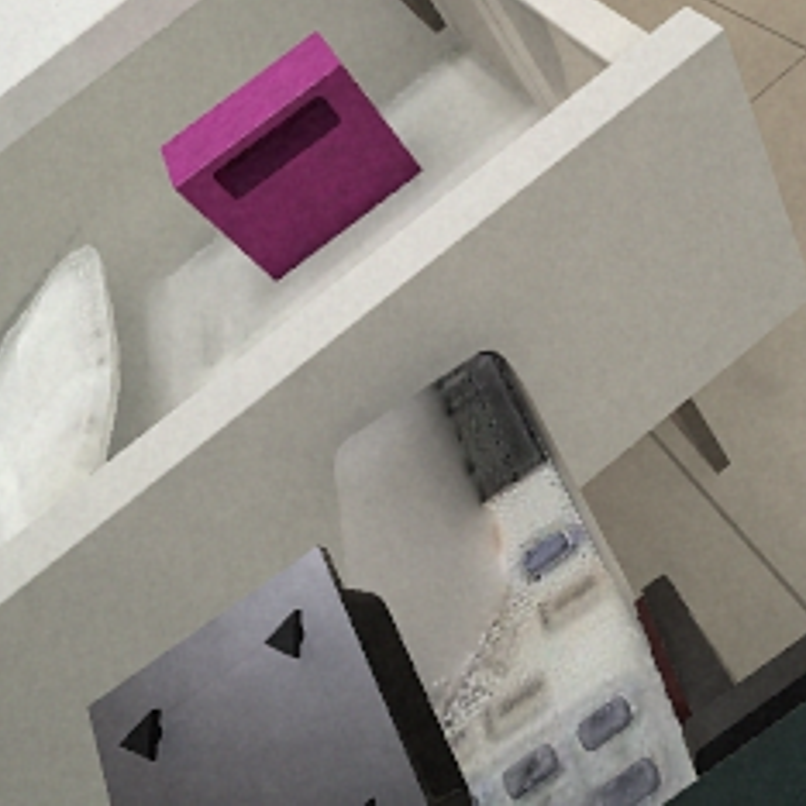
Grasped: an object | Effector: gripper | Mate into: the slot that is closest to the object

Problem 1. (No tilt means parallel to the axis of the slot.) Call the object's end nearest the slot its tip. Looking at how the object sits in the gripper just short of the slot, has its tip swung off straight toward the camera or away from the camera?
Its tip has swung 17.8° away from the camera.
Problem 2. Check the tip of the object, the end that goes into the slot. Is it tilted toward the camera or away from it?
Away from it
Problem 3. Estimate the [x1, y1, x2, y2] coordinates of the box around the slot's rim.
[209, 92, 343, 201]
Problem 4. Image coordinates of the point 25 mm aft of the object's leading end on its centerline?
(444, 473)
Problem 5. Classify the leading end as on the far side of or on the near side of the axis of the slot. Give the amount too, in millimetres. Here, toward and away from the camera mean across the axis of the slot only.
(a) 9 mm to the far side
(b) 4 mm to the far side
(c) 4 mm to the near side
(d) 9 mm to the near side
d
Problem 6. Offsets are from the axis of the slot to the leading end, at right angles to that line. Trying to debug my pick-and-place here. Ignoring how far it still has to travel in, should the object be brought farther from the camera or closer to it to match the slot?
Farther
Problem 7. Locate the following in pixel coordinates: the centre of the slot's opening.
(277, 148)
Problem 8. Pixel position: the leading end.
(426, 411)
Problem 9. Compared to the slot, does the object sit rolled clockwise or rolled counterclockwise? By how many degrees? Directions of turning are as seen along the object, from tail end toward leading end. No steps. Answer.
1.9° clockwise
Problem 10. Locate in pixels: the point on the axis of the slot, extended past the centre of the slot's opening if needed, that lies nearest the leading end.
(426, 434)
